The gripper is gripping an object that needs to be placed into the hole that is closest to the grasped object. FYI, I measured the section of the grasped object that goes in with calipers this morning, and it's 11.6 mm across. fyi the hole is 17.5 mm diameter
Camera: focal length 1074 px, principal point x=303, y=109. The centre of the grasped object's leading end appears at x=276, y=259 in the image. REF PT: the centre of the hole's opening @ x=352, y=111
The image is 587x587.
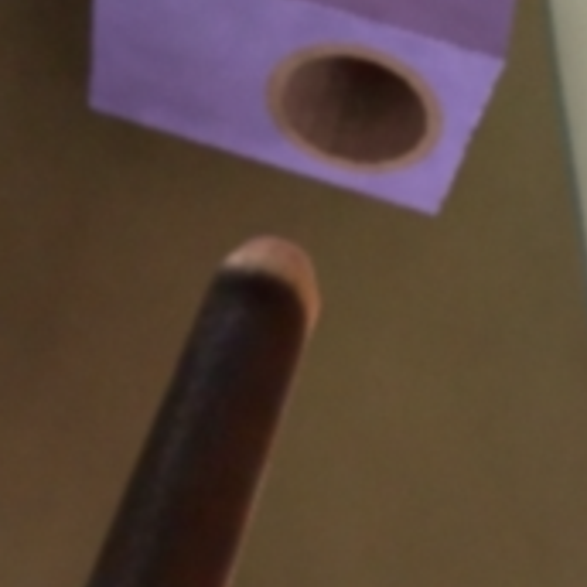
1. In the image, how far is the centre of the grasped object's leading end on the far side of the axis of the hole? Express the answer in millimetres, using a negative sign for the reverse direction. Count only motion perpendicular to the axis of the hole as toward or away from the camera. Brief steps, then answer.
Leading end at x=276, y=259, hole at x=352, y=111
Gap along the axis ≈ 18.9 mm
Pushed straight in, it lands at x=319, y=132
Its miss has a component of 30.1 px further from the camera
Scale that way ≈ 5.73 px/mm
Offset = 30.1 / 5.73 = 5.3 mm
So: +5.3
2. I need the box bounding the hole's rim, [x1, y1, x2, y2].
[280, 55, 427, 163]
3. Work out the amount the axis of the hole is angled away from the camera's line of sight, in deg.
47°
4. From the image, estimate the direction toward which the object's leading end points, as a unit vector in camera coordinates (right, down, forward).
[0.27, -0.69, 0.67]
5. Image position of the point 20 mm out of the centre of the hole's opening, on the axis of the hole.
x=310, y=248
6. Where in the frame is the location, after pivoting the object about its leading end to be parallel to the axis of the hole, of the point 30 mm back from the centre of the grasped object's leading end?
x=187, y=528
